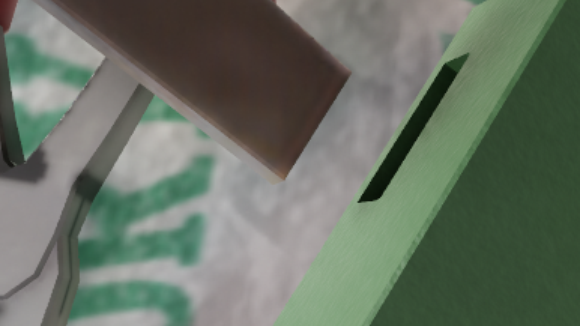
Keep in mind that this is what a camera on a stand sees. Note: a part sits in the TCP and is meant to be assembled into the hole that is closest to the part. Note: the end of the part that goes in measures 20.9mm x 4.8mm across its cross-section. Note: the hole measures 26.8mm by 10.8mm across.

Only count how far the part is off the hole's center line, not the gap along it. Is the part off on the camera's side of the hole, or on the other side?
the other side
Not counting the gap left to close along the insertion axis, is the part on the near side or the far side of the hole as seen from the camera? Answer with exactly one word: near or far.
far
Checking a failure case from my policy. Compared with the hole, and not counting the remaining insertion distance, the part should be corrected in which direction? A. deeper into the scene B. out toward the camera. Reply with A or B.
B
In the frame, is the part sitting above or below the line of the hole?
Below
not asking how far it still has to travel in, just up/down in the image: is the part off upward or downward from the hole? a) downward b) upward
a
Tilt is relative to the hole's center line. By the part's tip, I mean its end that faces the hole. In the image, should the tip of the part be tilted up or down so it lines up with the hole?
up
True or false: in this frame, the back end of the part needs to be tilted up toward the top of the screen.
False
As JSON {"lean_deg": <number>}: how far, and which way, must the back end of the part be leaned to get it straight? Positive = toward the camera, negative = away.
{"lean_deg": -5}
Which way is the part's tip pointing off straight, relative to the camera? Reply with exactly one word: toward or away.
away
